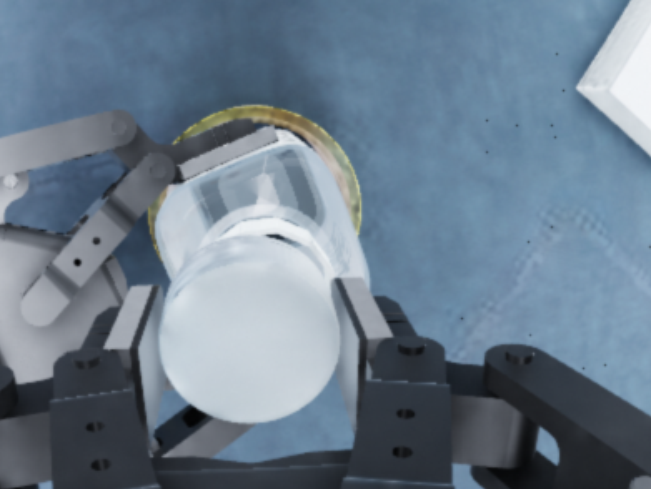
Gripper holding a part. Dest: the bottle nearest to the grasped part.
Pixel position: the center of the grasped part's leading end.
(248, 315)

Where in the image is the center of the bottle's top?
(267, 297)

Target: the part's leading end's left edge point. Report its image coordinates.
(165, 319)

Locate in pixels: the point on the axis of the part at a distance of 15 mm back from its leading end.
(249, 341)

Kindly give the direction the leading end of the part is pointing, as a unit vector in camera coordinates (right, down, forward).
[-0.04, -0.33, 0.94]

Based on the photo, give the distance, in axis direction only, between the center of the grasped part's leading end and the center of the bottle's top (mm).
3.1 mm

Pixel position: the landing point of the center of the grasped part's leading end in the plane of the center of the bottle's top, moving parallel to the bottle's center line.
(248, 311)

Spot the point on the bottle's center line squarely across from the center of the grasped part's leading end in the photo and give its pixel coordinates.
(267, 301)

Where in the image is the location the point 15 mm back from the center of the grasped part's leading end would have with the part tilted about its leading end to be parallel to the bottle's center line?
(248, 336)

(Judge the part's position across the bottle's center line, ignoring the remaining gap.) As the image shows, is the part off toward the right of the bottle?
No

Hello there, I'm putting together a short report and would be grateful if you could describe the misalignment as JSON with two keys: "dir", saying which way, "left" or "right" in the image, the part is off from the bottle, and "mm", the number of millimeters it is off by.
{"dir": "left", "mm": 4.7}

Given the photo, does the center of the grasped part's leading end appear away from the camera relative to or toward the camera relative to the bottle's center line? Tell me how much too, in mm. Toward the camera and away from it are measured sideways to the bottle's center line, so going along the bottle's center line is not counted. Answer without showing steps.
away, 3.3 mm

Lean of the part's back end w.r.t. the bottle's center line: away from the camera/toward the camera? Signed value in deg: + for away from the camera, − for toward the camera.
+4.8

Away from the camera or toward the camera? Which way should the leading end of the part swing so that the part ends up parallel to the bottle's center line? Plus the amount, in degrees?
away, 4.8°
